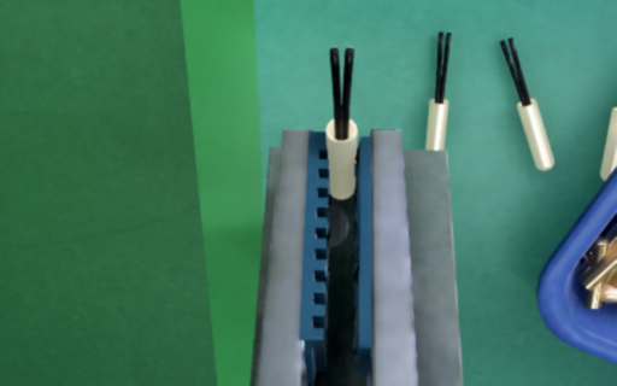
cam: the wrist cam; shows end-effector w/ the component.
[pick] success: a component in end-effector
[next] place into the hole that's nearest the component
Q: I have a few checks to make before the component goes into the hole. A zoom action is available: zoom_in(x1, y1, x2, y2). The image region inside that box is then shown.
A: zoom_in(250, 120, 440, 310)
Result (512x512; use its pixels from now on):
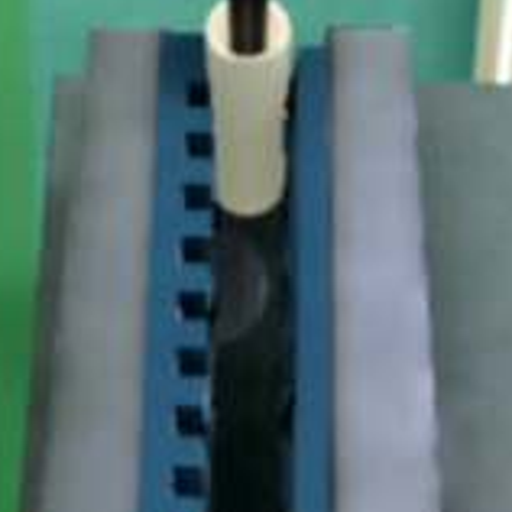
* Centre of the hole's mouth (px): (202, 285)

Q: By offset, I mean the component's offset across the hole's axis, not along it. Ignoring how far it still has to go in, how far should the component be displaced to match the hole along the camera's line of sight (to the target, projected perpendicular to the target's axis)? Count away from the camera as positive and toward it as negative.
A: -2 mm
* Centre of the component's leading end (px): (247, 191)
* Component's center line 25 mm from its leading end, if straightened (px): (251, 11)

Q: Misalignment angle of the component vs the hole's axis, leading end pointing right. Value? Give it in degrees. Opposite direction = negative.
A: 0.6
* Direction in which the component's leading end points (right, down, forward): [0.04, 0.49, 0.87]
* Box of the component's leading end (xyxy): [211, 161, 283, 222]
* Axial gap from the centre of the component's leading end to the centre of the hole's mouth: 13 mm

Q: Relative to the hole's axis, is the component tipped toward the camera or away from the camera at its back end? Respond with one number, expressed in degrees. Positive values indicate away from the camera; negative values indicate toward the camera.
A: 0.6
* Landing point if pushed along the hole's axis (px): (245, 262)

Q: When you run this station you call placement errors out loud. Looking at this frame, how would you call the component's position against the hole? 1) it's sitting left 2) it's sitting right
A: 2

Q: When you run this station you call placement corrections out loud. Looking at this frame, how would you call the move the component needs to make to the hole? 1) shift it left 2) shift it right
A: 1
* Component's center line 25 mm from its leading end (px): (247, 8)
